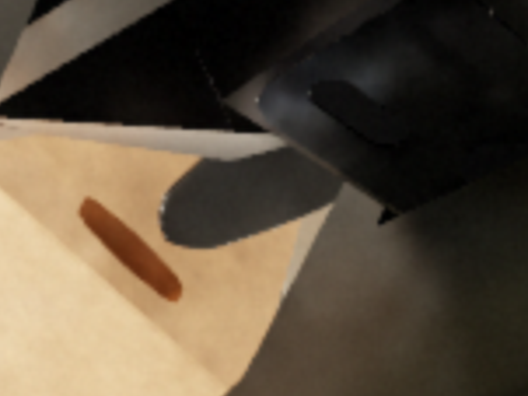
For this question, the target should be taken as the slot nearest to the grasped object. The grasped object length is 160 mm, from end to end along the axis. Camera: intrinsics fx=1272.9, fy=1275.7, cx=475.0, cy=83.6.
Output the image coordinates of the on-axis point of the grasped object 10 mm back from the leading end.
(239, 190)
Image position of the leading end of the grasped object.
(167, 233)
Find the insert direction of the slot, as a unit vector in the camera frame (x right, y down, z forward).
[-0.80, 0.49, 0.36]
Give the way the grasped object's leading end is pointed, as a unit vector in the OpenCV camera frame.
[-0.82, 0.48, 0.32]
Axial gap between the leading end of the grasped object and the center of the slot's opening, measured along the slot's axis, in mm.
5.0 mm
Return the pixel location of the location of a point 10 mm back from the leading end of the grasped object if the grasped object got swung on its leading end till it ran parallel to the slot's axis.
(236, 189)
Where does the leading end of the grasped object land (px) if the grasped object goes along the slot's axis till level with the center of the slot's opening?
(134, 253)
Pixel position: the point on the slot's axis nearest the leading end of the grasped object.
(165, 230)
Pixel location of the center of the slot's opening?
(132, 250)
